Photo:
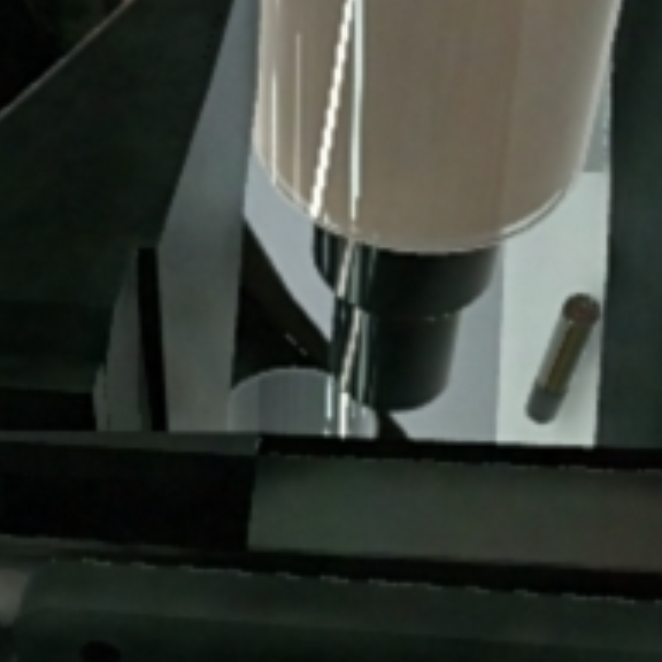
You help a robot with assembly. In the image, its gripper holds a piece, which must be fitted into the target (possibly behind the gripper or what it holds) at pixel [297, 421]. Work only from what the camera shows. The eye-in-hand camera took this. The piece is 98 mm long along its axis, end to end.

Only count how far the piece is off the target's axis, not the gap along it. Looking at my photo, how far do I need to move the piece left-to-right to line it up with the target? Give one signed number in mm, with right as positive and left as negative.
-12 mm
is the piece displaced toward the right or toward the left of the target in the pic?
toward the right
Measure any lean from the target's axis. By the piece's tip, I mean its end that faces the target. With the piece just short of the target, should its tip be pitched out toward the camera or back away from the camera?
Out toward the camera
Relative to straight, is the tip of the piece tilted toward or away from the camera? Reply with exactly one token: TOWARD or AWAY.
AWAY
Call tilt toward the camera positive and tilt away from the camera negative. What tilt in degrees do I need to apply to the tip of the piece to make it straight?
+5°
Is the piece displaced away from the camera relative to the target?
No
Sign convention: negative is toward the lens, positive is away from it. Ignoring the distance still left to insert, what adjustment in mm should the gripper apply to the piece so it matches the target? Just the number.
6
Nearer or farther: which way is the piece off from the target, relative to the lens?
Nearer
